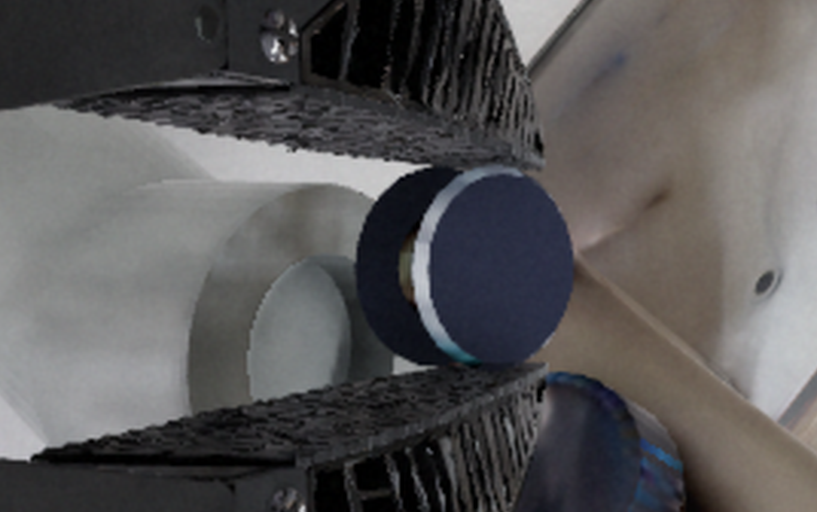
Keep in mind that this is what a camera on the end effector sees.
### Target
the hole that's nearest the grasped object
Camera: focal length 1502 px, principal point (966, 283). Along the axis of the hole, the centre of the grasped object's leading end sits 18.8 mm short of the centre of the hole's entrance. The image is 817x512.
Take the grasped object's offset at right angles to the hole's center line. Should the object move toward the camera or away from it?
away

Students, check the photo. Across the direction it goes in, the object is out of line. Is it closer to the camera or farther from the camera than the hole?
Closer

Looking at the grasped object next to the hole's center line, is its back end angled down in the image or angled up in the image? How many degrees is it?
Down, 0.4°

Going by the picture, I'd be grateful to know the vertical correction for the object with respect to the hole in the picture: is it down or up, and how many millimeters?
Down, 12.2 mm

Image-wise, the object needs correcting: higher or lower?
Lower

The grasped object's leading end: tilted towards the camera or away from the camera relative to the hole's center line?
Away

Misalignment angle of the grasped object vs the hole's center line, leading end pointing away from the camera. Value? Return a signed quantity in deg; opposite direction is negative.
11.4

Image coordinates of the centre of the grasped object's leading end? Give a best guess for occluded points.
(433, 266)

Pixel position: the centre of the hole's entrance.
(326, 354)

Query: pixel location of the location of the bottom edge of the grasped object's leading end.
(426, 366)

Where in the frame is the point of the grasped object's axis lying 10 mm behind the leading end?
(486, 268)

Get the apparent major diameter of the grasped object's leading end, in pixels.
200 px

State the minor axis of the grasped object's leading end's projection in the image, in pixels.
162 px

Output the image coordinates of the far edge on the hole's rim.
(396, 354)

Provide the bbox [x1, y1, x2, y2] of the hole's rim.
[247, 252, 395, 455]

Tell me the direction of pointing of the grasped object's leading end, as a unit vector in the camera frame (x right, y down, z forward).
[-0.85, -0.03, 0.52]

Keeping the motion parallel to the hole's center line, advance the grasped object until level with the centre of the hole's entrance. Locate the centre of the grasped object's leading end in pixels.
(317, 262)

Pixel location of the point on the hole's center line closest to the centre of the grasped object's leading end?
(440, 361)
